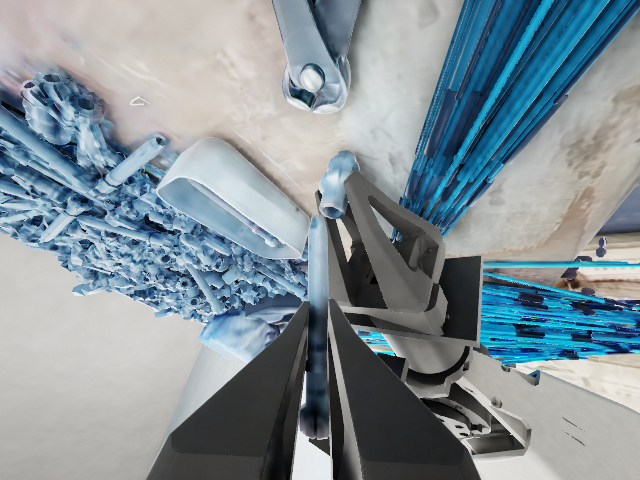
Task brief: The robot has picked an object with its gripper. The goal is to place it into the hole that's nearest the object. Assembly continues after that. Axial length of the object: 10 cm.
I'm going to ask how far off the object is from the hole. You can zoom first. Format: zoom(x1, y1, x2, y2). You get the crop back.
zoom(280, 160, 390, 270)
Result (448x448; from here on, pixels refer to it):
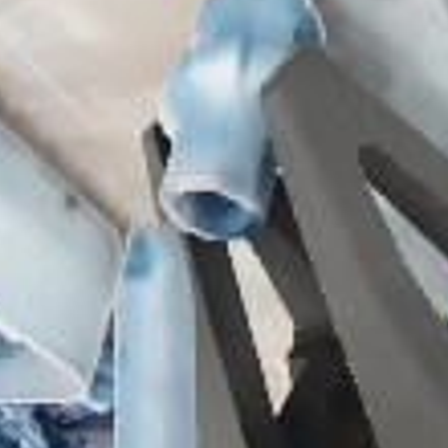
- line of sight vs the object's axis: 68 degrees
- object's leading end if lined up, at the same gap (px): (203, 242)
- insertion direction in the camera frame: [0.23, -0.87, 0.43]
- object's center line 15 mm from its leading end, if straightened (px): (126, 326)
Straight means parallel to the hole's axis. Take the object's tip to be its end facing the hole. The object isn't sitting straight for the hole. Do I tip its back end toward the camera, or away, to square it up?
Toward
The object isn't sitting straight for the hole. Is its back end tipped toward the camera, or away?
Away
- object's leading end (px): (153, 231)
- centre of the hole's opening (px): (211, 212)
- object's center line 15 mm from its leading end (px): (154, 336)
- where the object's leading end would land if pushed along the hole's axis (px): (162, 201)
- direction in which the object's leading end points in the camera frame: [-0.01, -0.96, 0.27]
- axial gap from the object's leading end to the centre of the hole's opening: 5.0 mm
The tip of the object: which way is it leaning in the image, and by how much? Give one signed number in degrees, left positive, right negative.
15°
